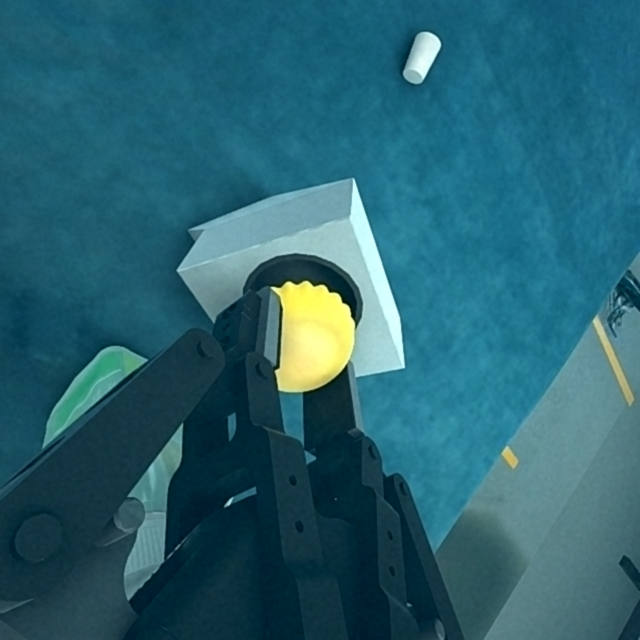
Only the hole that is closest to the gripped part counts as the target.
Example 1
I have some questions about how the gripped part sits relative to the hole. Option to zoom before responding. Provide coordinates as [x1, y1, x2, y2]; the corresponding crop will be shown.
[230, 220, 460, 450]
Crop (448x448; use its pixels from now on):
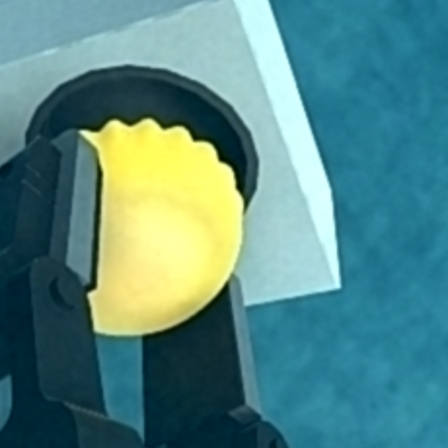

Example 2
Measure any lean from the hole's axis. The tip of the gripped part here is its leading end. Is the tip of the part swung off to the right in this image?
No.

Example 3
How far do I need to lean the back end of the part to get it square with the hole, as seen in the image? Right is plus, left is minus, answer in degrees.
-15°

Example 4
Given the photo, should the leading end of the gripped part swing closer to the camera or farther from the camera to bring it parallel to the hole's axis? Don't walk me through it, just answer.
closer

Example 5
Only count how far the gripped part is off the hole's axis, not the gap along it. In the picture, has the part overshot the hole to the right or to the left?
It has overshot to the left.

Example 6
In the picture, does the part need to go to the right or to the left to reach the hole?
It needs to go to the right.
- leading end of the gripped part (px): (126, 212)
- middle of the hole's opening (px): (140, 168)
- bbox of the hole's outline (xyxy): [35, 77, 246, 245]
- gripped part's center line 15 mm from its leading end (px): (137, 254)
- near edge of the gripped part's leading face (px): (141, 115)
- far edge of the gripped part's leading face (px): (113, 295)
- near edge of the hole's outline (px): (159, 78)
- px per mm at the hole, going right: 4.5
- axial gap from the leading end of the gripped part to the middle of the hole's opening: 0.0150 m
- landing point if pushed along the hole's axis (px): (135, 168)
